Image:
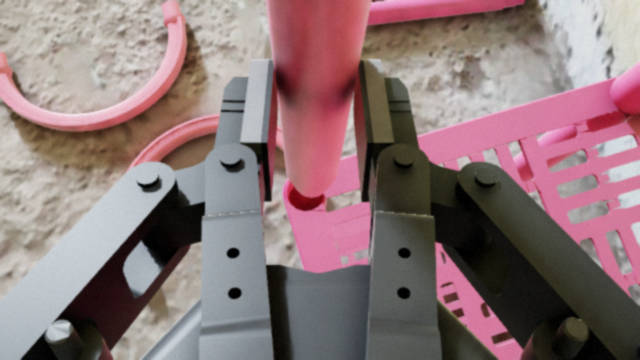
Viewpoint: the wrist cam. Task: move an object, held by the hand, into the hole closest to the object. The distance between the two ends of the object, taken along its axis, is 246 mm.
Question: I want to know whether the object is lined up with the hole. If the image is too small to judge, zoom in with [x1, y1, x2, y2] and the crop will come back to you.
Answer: [250, 140, 350, 240]
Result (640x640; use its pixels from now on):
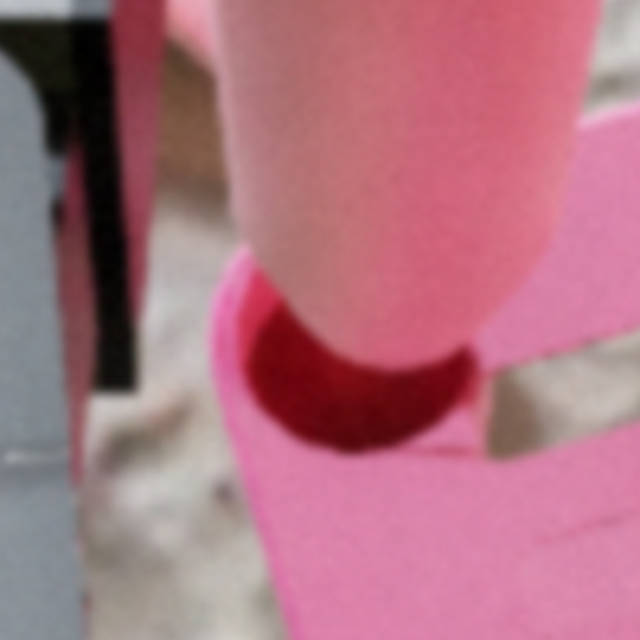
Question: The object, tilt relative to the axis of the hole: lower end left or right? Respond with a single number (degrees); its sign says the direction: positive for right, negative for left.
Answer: -1
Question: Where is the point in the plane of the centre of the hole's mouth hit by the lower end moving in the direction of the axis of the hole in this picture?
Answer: (396, 337)
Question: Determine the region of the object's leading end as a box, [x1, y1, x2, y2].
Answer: [282, 151, 507, 369]
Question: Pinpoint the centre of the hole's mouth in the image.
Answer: (356, 335)
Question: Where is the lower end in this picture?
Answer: (394, 259)
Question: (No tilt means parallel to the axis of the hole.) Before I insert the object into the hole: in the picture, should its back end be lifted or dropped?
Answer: Dropped
